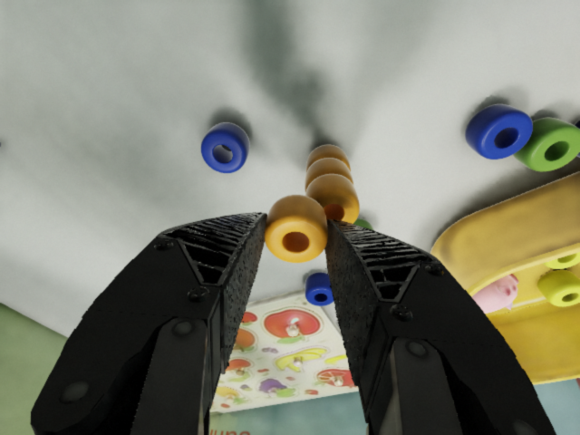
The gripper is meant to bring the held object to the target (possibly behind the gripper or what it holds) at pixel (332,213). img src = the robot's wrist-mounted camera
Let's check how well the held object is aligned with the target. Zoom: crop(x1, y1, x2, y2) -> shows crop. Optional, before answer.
crop(230, 110, 420, 300)
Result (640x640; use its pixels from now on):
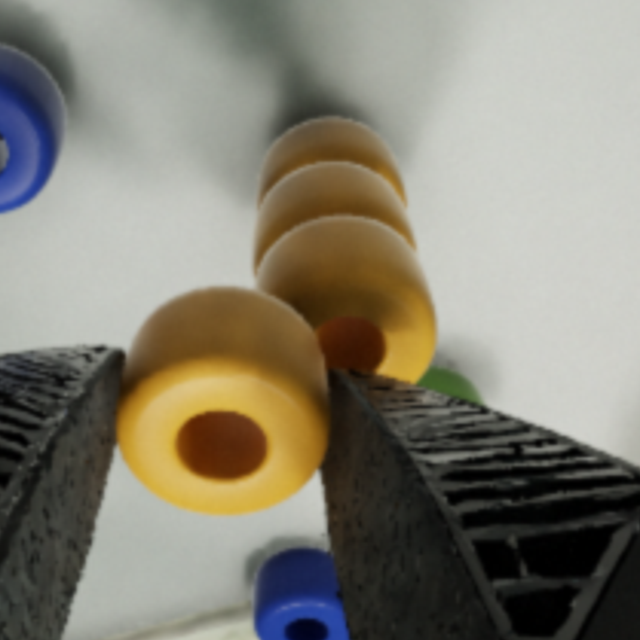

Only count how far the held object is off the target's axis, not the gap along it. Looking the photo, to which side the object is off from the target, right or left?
Left

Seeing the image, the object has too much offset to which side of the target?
The left

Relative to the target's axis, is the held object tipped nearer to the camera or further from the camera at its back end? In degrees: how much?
1 degree nearer

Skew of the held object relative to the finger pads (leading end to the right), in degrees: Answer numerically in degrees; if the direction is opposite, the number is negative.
0

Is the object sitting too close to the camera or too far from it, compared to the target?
Too close

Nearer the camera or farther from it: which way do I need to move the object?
Farther from it.
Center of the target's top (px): (346, 350)
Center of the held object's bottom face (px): (225, 359)
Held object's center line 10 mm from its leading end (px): (223, 402)
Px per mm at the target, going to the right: 6.8
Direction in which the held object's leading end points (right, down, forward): [0.05, -0.59, 0.81]
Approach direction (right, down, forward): [0.04, -0.60, 0.80]
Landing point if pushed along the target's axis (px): (226, 336)
